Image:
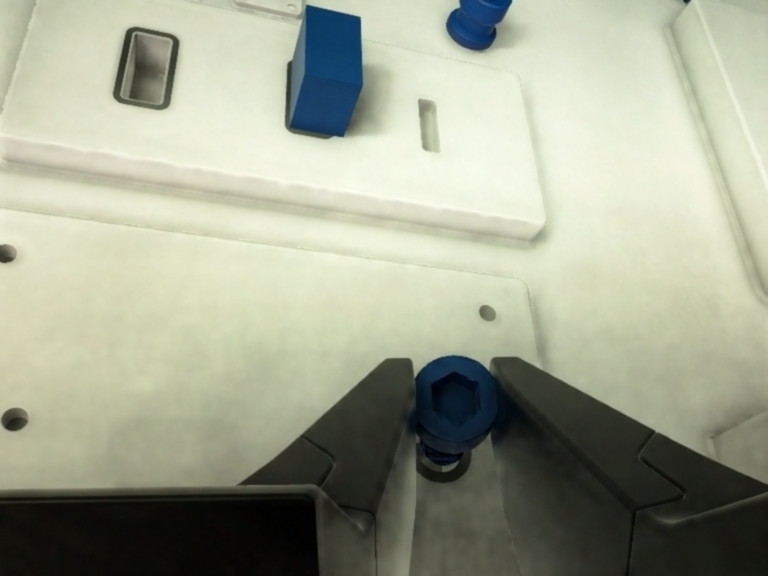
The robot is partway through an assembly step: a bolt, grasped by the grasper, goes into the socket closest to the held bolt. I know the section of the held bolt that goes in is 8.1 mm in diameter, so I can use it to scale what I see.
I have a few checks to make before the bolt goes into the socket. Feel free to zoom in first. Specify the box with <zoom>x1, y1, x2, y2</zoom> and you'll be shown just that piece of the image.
<zoom>370, 270, 590, 490</zoom>
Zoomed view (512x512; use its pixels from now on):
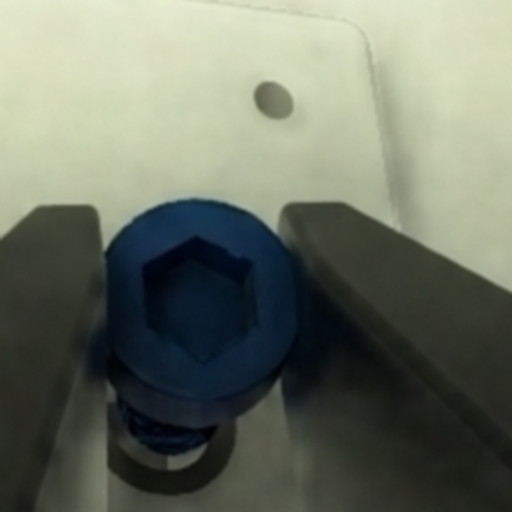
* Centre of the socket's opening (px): (159, 413)
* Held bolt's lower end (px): (170, 400)
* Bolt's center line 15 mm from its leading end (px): (184, 350)
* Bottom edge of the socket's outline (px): (162, 470)
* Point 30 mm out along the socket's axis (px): (328, 255)
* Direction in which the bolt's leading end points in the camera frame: [0.01, 0.41, 0.91]
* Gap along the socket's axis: 4 mm
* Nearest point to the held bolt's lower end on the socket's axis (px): (176, 398)
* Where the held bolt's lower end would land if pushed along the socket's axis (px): (153, 416)
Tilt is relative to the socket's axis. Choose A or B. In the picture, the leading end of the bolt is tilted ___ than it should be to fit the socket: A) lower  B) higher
B
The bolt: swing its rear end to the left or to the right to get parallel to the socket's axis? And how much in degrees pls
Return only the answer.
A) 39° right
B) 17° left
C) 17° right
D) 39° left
C
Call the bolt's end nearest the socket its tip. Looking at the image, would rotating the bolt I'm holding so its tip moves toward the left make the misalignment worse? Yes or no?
No
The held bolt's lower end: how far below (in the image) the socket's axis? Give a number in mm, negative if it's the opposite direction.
0
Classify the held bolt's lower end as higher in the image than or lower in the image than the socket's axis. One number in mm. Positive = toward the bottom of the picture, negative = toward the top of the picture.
0
